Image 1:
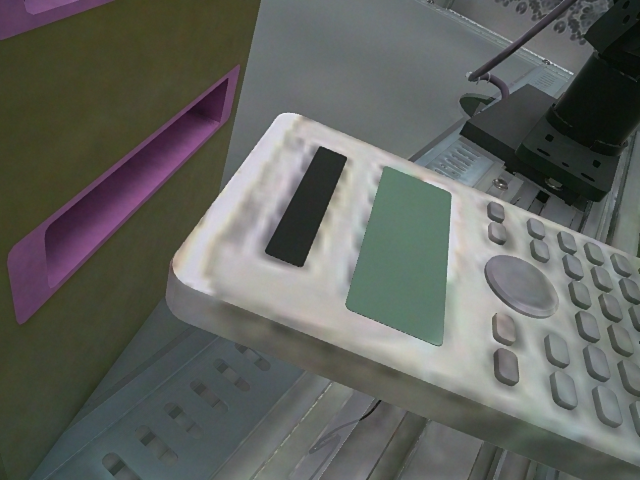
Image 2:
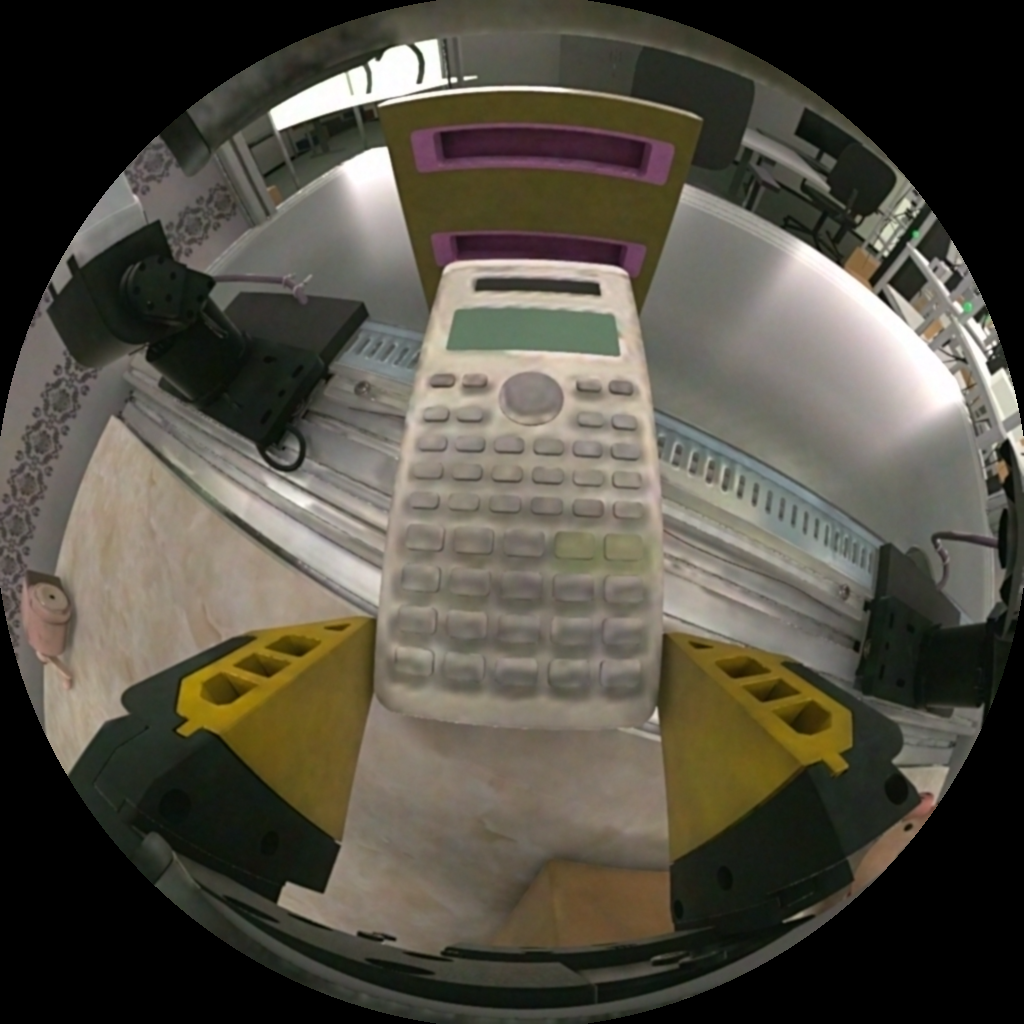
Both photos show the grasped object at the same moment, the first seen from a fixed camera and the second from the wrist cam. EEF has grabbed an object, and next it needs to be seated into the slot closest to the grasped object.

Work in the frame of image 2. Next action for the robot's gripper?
It's lined up and straight, so push it straight in.
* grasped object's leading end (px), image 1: (231, 186)
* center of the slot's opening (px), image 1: (158, 160)
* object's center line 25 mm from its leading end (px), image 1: (320, 223)
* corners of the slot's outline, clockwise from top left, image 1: (43, 229), (229, 76), (220, 123), (49, 291)
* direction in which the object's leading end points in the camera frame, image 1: [-0.92, -0.38, -0.01]
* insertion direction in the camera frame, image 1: [-0.92, -0.39, 0.00]
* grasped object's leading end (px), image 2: (536, 269)
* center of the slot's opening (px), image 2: (538, 249)
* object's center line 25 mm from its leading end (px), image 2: (535, 302)
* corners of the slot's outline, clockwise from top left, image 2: (448, 235), (628, 245), (621, 272), (453, 263)
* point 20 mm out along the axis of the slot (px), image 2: (536, 271)
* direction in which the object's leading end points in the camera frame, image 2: [0.06, -0.96, 0.28]
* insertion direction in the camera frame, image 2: [0.08, -0.96, 0.28]
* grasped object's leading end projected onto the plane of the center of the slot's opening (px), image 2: (537, 247)
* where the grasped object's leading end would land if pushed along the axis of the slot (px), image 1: (158, 156)

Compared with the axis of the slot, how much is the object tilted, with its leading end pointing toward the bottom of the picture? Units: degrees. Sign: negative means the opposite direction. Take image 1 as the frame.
1

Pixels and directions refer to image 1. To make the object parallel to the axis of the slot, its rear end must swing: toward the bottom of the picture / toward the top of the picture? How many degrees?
1 degree down

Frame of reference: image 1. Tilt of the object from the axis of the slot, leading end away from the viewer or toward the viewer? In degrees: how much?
1 degree toward

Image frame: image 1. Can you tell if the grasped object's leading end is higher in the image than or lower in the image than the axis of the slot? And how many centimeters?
0.11 cm higher

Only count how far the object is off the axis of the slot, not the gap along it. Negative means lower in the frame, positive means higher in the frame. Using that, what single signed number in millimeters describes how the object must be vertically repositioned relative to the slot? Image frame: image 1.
-1.1 mm
